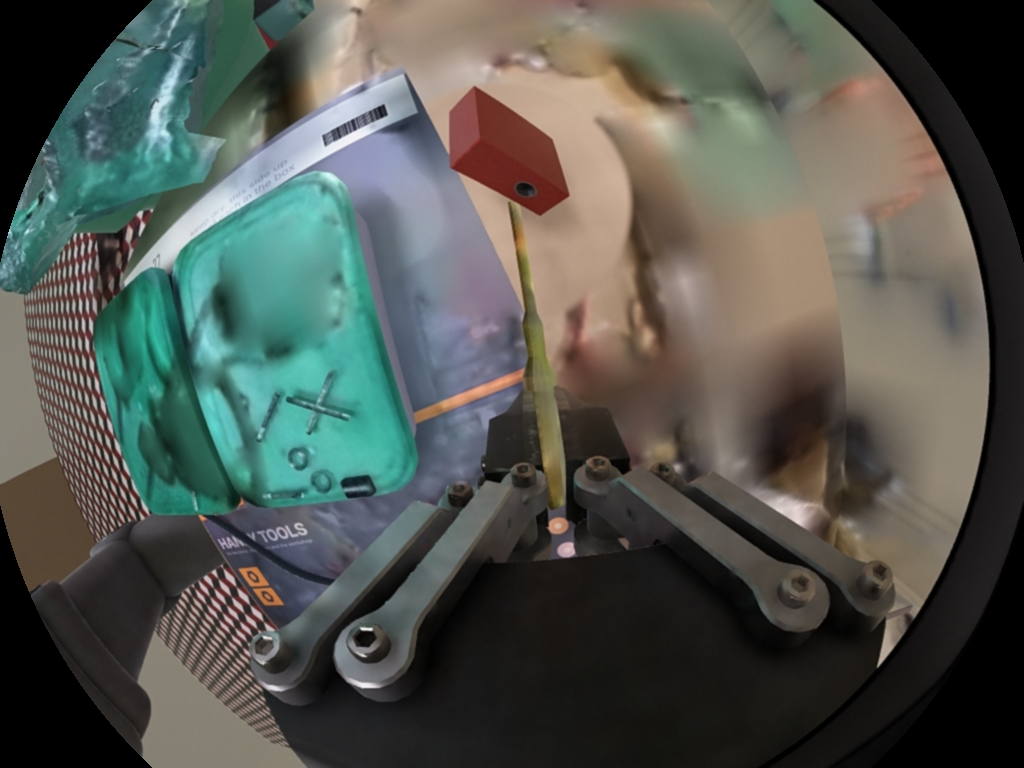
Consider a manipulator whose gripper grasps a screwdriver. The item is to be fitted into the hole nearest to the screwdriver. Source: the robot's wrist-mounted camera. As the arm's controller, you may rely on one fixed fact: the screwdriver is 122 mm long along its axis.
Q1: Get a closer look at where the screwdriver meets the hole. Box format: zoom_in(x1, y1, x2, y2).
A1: zoom_in(440, 140, 570, 270)
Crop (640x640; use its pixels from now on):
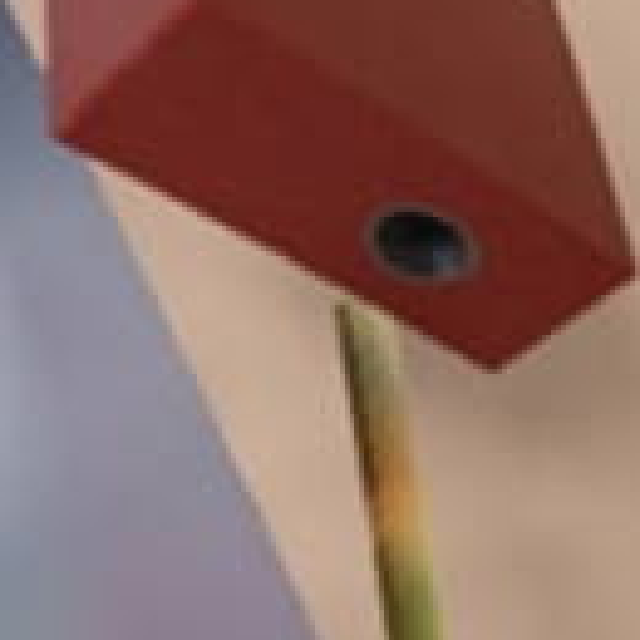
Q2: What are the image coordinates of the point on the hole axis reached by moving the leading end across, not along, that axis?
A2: [438, 337]
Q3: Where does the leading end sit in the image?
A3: [362, 312]
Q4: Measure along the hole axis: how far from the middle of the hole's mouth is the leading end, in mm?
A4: 11.5 mm
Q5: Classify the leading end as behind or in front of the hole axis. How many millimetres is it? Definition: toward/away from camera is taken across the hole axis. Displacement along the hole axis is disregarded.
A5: 4.7 mm in front
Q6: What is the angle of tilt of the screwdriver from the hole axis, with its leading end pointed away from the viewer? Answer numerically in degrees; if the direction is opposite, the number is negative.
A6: -15
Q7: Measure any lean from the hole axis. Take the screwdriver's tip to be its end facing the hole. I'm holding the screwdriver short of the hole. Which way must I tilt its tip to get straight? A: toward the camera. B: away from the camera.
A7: B
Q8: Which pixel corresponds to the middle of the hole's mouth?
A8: [420, 245]
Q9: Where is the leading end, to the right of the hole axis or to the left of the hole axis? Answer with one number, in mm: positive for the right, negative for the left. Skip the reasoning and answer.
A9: -5.9
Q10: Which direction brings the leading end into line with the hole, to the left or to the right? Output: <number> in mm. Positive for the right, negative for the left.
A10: 5.9
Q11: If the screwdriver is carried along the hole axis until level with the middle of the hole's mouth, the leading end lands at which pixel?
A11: [347, 220]
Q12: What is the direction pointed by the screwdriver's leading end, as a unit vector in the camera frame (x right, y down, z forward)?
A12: [-0.13, -0.99, -0.01]
